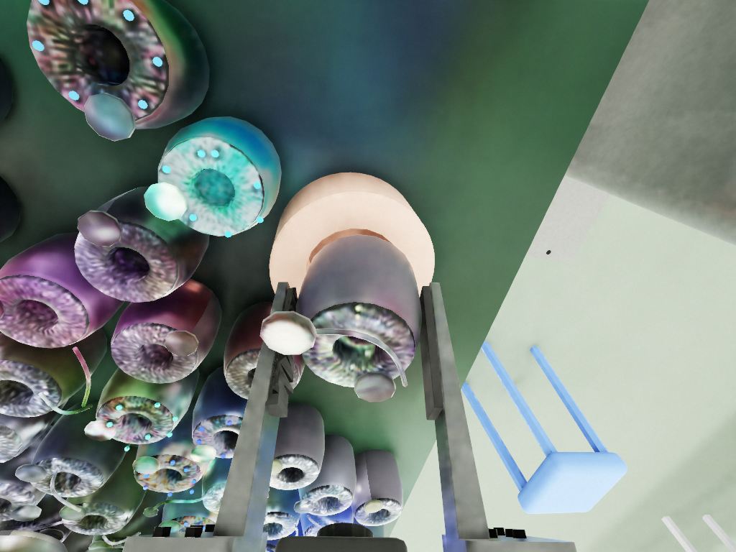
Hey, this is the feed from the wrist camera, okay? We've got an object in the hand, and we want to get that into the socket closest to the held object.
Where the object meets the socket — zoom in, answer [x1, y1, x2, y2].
[220, 120, 490, 390]
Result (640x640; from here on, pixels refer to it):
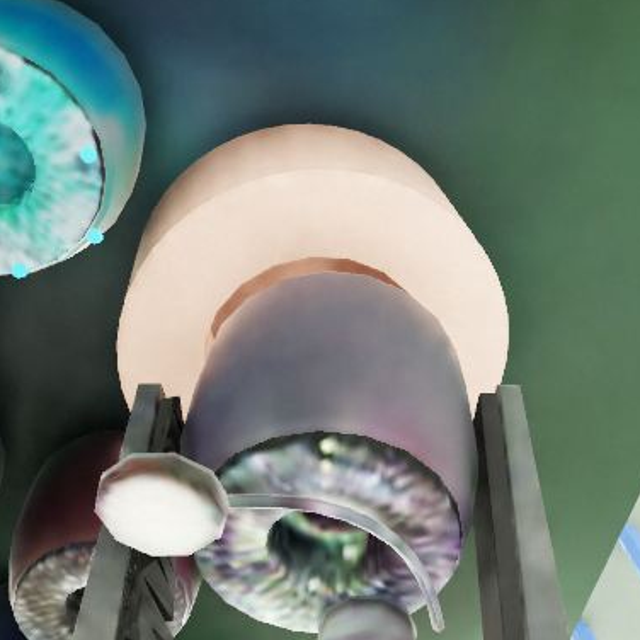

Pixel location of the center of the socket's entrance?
(318, 363)

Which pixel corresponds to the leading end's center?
(333, 375)

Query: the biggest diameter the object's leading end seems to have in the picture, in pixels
241

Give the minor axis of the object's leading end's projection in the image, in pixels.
196

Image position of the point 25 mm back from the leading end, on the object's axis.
(329, 456)

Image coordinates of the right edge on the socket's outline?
(430, 341)

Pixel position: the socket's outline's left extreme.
(205, 385)

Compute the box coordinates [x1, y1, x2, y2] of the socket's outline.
[203, 257, 430, 455]

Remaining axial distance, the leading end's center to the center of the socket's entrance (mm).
21.4 mm

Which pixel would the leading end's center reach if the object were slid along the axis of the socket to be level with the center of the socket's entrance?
(323, 326)

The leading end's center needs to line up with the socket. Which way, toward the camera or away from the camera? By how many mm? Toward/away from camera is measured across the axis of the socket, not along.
9.2 mm away

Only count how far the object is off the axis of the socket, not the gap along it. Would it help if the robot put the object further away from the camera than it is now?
Yes

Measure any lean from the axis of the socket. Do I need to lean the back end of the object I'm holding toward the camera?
Yes.

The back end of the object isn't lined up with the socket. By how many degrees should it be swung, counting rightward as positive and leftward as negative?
+8°

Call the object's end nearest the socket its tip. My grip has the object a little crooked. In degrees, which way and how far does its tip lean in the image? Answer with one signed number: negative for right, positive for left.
-8°

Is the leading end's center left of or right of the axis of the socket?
Right

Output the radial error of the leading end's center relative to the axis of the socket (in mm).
9.5
